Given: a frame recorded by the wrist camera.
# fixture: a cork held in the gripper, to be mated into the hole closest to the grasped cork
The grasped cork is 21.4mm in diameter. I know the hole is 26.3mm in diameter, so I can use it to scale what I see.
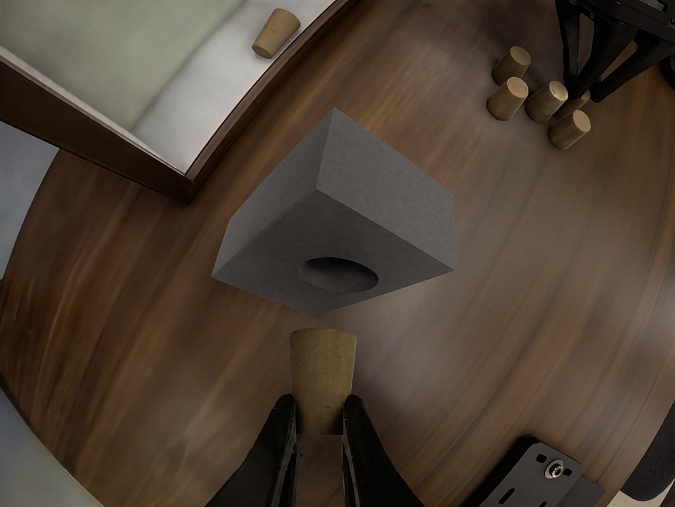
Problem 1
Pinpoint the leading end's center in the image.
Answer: (322, 337)

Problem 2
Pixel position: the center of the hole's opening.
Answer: (337, 276)

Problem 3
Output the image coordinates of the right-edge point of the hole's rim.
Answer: (378, 282)

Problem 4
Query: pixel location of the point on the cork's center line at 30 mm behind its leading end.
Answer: (319, 432)

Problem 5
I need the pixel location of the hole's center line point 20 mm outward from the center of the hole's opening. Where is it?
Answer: (329, 336)

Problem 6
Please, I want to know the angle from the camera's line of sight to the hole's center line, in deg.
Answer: 66°

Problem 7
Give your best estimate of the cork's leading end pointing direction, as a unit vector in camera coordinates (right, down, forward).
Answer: [0.02, -0.87, 0.50]

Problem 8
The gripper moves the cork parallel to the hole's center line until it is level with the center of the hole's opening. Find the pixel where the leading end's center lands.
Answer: (331, 281)

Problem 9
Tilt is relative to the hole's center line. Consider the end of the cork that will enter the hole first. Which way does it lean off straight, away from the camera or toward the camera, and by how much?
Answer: Away from the camera, 2°

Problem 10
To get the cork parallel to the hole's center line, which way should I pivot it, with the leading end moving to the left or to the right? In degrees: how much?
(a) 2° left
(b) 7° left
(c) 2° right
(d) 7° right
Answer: d

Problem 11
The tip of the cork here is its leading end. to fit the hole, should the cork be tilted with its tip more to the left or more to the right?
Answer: right

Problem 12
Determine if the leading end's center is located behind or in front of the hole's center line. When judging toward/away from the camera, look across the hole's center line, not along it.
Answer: behind

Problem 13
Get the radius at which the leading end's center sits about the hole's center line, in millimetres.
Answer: 4.9 mm
